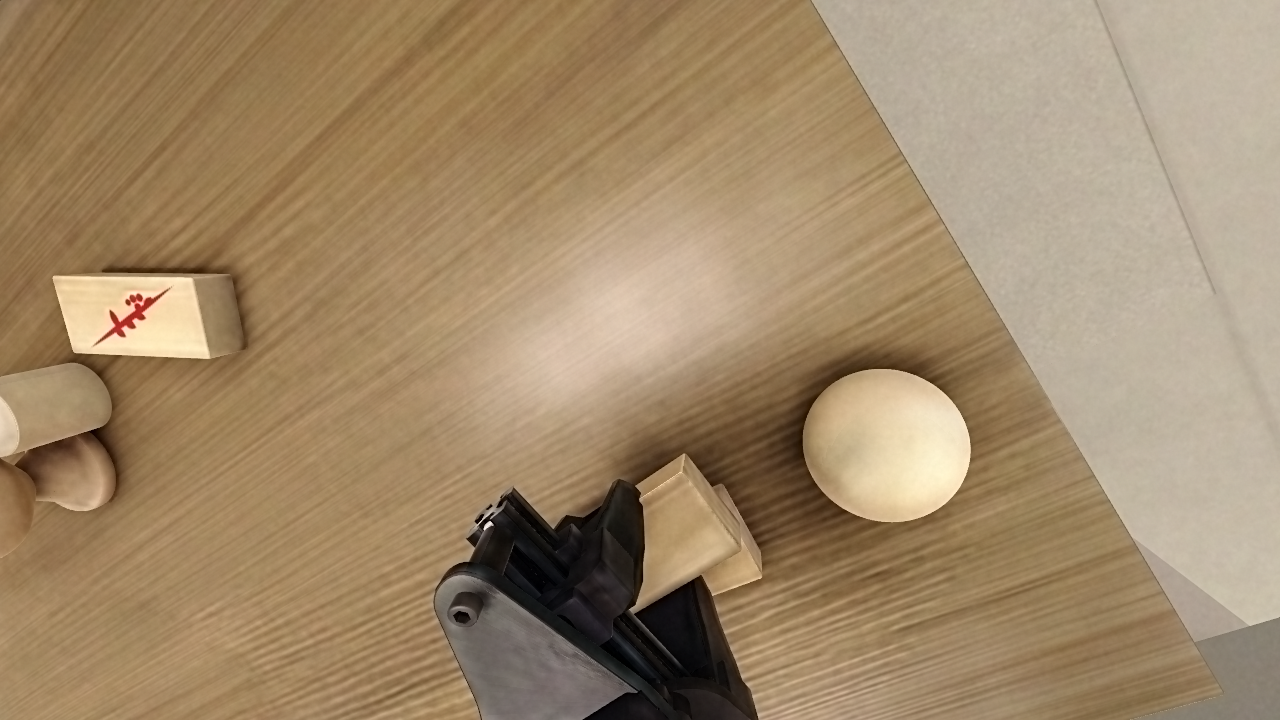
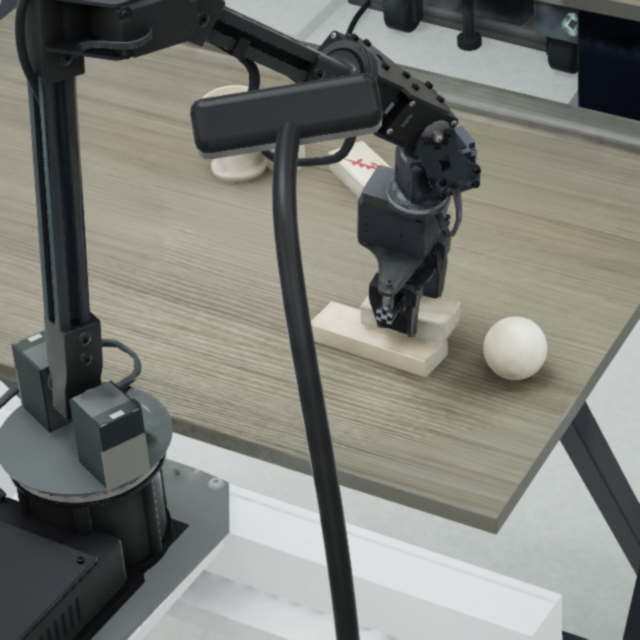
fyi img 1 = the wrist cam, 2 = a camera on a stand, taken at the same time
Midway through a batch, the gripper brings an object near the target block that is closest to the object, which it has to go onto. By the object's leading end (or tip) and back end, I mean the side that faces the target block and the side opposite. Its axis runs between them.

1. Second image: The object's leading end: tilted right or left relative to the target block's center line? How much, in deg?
Left, 2°
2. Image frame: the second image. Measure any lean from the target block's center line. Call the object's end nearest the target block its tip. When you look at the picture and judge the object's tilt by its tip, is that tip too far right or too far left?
The tip is too far left.
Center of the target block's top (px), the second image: (377, 330)
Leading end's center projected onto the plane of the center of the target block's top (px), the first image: (640, 532)
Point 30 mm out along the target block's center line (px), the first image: (601, 656)
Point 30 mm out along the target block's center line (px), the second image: (374, 294)
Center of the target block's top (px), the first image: (622, 587)
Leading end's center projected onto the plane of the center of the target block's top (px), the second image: (410, 324)
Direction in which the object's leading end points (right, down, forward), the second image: [0.03, 0.80, 0.60]
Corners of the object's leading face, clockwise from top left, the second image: (377, 299), (460, 319), (444, 344), (360, 323)
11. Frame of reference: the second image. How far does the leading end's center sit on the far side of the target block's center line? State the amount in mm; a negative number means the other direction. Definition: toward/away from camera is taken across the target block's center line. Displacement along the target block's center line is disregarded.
4.6
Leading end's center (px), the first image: (638, 535)
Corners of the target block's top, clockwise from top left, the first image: (496, 594), (721, 501), (765, 578), (539, 659)
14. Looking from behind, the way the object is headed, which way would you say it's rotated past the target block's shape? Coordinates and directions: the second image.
Counterclockwise.
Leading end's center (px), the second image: (410, 321)
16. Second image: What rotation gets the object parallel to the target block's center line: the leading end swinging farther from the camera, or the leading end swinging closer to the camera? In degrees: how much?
0°
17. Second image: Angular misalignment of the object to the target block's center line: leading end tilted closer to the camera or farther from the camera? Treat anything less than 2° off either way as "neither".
neither
